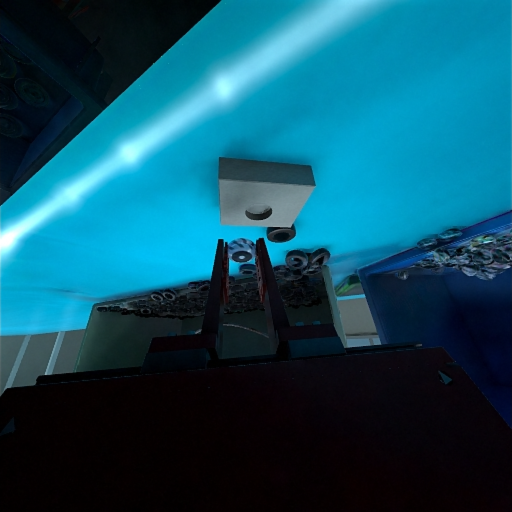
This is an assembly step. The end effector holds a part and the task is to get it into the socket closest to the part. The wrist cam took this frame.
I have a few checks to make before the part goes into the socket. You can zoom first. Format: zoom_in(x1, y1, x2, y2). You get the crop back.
zoom_in(180, 160, 310, 290)
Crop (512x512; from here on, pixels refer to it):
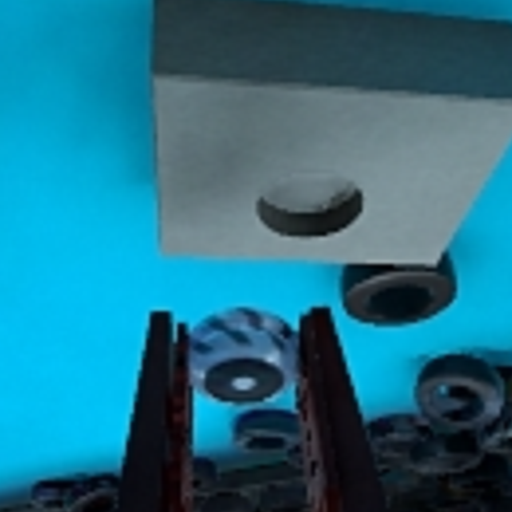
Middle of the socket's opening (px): (310, 207)
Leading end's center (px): (241, 334)
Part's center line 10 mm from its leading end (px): (243, 375)
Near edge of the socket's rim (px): (311, 172)
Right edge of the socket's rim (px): (363, 205)
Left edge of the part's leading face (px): (192, 337)
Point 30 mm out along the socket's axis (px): (319, 328)
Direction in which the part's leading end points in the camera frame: [-0.08, -0.82, 0.56]
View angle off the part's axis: 52°
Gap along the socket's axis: 31.4 mm
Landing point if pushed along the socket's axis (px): (238, 205)
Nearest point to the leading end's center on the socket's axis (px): (319, 334)
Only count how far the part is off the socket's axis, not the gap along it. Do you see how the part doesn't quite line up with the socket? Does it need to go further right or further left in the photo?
It needs to go further right.
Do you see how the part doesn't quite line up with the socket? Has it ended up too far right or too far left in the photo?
It's ended up too far left.
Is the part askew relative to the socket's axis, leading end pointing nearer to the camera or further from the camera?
Further
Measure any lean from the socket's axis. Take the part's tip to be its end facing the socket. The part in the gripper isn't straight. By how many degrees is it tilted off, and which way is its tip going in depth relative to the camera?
12°, tip away from the camera
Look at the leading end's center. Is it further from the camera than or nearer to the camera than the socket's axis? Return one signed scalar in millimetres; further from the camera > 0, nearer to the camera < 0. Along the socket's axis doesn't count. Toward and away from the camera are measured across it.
-1.9
